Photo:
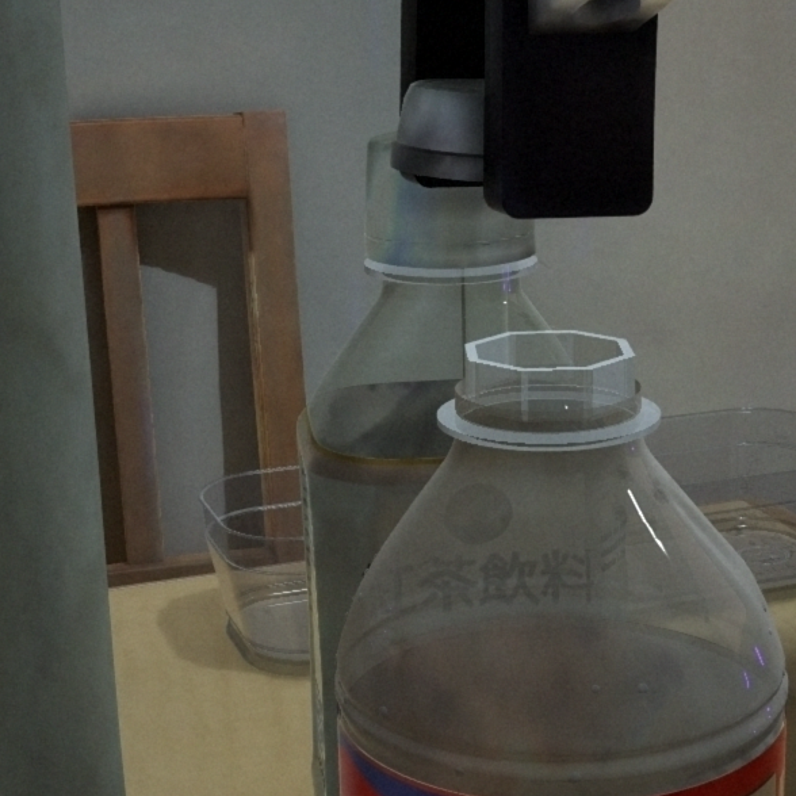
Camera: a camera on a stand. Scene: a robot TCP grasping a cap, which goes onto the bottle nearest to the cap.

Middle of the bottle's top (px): (548, 349)
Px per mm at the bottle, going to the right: 7.2
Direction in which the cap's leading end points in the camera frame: [-0.04, 0.98, 0.22]
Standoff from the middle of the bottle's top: 24.9 mm
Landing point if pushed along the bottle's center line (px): (500, 346)
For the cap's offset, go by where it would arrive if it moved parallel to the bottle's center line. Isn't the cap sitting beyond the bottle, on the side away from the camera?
Yes
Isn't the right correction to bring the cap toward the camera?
Yes
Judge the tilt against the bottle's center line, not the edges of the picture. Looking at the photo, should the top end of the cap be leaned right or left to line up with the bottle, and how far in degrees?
Left, 4°
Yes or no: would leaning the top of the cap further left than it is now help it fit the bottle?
yes
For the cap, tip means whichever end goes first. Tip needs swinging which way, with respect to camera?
Away from the camera.
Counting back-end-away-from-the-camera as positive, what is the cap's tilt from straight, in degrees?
2 degrees
